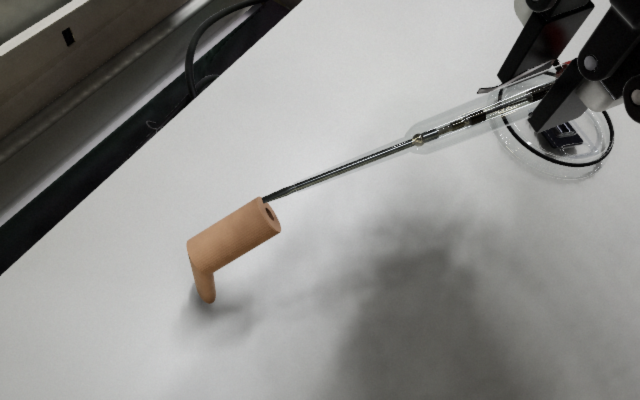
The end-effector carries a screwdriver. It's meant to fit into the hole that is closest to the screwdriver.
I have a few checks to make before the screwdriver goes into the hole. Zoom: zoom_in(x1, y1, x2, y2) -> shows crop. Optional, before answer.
zoom_in(230, 130, 350, 250)
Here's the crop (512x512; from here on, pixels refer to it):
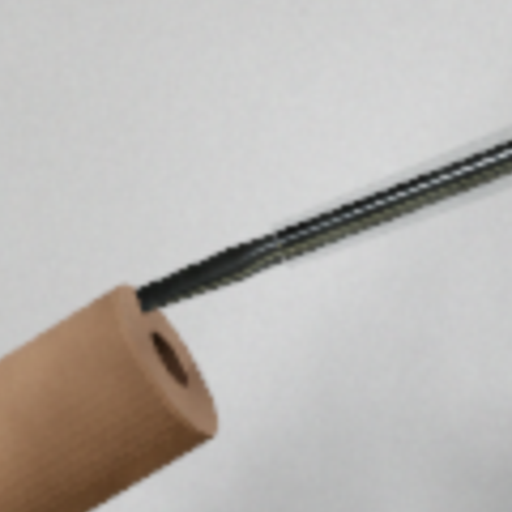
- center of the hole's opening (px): (169, 359)
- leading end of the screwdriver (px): (138, 302)
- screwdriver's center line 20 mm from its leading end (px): (344, 221)
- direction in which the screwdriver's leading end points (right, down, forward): [-0.93, 0.37, -0.06]
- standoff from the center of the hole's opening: 1.5 mm
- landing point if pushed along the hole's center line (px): (124, 310)
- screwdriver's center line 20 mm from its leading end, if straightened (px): (325, 186)
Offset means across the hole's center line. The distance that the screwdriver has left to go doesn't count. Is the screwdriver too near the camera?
Yes
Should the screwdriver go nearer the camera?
No
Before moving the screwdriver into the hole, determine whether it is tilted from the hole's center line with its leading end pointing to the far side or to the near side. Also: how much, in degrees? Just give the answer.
11° to the near side
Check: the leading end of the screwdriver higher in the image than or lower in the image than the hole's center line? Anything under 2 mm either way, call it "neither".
higher
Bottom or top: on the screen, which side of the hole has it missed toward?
top
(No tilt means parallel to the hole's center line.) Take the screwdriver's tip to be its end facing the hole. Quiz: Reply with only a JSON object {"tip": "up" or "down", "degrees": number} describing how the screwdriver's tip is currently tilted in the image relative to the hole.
{"tip": "up", "degrees": 10}
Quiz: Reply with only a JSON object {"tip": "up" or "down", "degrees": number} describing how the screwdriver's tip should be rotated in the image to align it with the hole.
{"tip": "down", "degrees": 10}
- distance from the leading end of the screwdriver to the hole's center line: 7.6 mm
